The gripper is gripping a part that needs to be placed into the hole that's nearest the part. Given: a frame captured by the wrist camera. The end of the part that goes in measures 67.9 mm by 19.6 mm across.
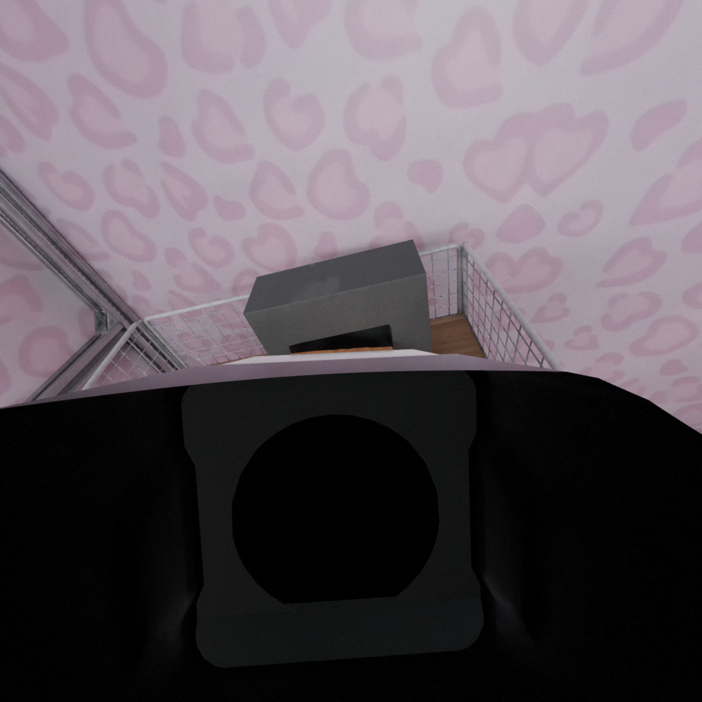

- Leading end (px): (341, 357)
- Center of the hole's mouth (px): (341, 347)
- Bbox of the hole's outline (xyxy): [286, 324, 395, 367]
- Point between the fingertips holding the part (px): (346, 484)
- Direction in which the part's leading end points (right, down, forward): [-0.05, -0.65, 0.76]
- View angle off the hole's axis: 43.5°
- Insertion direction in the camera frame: [-0.03, -0.70, 0.72]
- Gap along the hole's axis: 0.0104 m
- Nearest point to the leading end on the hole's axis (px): (341, 357)
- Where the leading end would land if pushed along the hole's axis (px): (341, 347)
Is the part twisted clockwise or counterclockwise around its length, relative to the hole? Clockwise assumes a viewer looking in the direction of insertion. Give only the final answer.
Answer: Clockwise
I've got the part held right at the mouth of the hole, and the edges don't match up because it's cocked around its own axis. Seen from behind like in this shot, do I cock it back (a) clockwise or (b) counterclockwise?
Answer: b
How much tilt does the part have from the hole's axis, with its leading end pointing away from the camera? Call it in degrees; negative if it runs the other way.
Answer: 3.8
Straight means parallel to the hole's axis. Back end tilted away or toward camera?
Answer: toward
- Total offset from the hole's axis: 0.0003 m
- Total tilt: 4.0°
